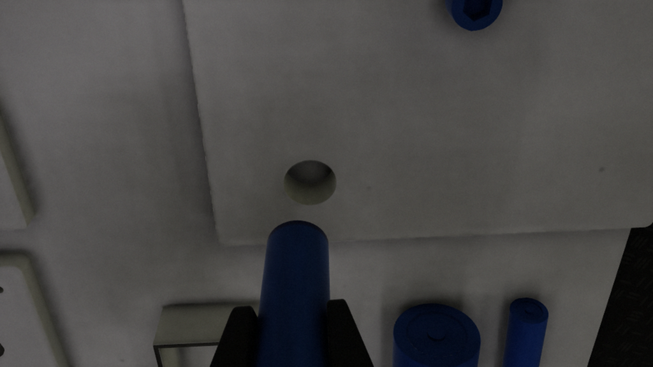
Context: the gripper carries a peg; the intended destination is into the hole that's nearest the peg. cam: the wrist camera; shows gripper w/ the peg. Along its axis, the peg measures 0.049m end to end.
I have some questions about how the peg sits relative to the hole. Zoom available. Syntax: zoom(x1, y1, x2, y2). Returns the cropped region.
zoom(130, 0, 490, 360)
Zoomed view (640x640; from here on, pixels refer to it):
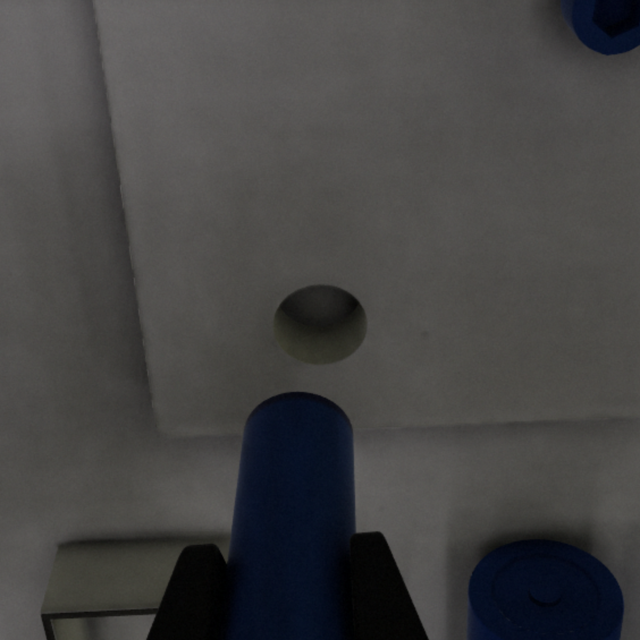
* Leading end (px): x=298, y=434
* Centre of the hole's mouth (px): x=320, y=326
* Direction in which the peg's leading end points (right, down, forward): [-0.01, -0.52, 0.86]
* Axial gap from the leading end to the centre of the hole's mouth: 38.3 mm
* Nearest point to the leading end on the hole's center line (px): x=326, y=460
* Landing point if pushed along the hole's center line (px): x=297, y=302
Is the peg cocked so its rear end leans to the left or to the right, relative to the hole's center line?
Left
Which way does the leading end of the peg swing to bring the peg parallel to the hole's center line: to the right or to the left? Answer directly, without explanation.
Left
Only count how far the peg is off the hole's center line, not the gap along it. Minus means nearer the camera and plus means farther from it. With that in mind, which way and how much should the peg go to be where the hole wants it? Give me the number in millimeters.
+5.0 mm
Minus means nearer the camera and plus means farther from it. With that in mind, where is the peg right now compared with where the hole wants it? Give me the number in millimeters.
-5.0 mm
